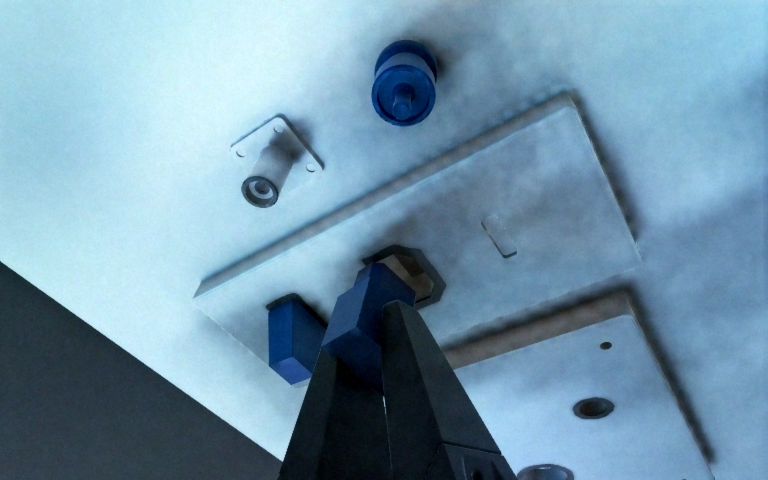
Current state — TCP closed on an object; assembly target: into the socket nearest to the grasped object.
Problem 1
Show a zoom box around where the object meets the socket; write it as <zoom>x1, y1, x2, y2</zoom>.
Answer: <zoom>280, 220, 460, 400</zoom>
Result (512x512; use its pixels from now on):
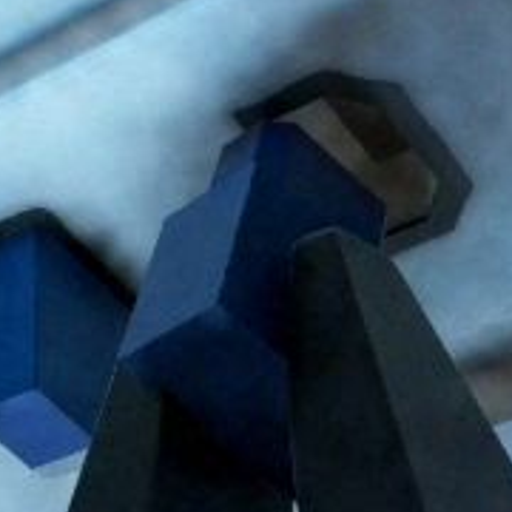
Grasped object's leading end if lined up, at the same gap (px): (365, 190)
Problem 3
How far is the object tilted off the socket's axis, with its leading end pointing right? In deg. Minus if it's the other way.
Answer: 5
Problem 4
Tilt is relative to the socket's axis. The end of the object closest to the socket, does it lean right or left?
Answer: It leans right.
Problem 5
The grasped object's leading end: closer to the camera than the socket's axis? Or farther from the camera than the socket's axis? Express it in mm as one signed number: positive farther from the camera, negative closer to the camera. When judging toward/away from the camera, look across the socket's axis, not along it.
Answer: -0.4
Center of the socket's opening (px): (366, 165)
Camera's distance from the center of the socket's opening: 13.3 cm
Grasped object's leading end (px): (312, 183)
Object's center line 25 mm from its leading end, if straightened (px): (290, 399)
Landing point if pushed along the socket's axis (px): (314, 158)
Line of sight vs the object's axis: 43°
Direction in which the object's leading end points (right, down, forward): [0.16, -0.60, 0.79]
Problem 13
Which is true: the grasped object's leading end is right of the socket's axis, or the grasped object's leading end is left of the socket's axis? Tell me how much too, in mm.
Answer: Left, 5.0 mm
